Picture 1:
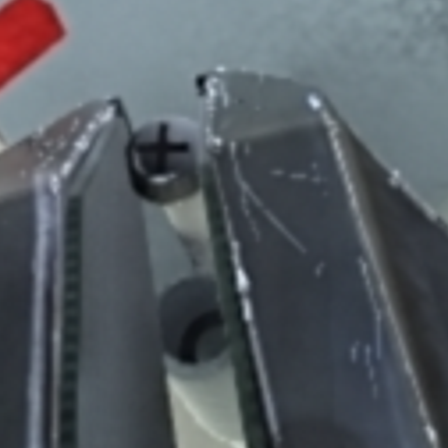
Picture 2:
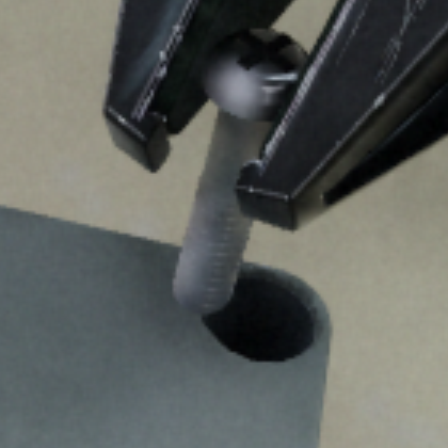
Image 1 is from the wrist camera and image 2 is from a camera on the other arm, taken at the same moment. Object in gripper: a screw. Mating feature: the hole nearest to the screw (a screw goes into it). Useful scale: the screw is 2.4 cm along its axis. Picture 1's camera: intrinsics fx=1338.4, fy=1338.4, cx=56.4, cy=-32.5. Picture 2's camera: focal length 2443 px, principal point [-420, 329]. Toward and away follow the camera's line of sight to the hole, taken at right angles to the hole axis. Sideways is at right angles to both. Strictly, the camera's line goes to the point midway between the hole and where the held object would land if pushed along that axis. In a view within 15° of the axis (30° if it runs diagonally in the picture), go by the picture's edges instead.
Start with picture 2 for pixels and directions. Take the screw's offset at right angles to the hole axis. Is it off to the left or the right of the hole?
left
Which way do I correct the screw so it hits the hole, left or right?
right
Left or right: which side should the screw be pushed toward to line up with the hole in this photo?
right
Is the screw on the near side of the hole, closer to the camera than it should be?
Yes
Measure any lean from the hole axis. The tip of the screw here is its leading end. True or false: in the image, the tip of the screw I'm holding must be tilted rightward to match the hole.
False
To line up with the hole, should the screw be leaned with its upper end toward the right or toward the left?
Its upper end should be leaned toward the right.
